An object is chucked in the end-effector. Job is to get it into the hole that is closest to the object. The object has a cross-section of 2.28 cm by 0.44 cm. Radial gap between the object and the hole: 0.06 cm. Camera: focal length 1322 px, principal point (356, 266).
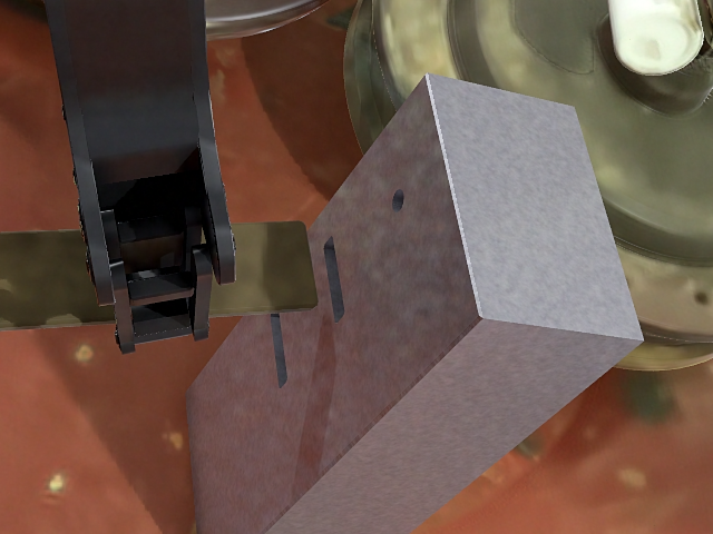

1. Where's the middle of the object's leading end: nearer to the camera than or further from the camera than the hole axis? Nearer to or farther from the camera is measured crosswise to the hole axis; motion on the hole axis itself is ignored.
nearer
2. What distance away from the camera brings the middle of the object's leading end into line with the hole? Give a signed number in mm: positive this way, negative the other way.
3
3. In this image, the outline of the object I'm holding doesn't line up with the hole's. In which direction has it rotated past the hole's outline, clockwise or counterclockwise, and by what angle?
Clockwise, 14°.
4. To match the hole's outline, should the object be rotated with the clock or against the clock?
against
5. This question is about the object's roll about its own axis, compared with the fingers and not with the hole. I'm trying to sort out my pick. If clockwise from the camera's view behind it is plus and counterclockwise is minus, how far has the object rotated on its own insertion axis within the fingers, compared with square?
15°
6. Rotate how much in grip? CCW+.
+15°
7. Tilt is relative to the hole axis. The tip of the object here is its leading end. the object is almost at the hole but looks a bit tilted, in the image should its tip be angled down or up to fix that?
its tip should be angled down.
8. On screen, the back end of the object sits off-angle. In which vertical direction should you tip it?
Up
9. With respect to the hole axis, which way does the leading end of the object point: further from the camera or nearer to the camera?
nearer
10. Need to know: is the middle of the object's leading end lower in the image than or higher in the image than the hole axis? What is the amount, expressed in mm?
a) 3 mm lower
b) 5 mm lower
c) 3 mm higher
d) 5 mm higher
c
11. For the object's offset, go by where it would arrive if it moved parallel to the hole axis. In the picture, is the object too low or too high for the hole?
It's too high in the picture.
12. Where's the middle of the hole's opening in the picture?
(333, 279)
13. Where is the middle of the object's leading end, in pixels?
(310, 265)
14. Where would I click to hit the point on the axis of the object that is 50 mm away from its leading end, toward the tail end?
(110, 275)
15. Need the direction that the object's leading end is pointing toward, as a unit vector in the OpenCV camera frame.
[0.93, -0.05, 0.37]
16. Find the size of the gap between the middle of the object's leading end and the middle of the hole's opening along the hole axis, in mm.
9 mm
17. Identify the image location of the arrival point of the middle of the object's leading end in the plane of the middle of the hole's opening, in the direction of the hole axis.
(341, 269)
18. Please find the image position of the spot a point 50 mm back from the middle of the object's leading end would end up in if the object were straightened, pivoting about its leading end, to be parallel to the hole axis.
(116, 236)
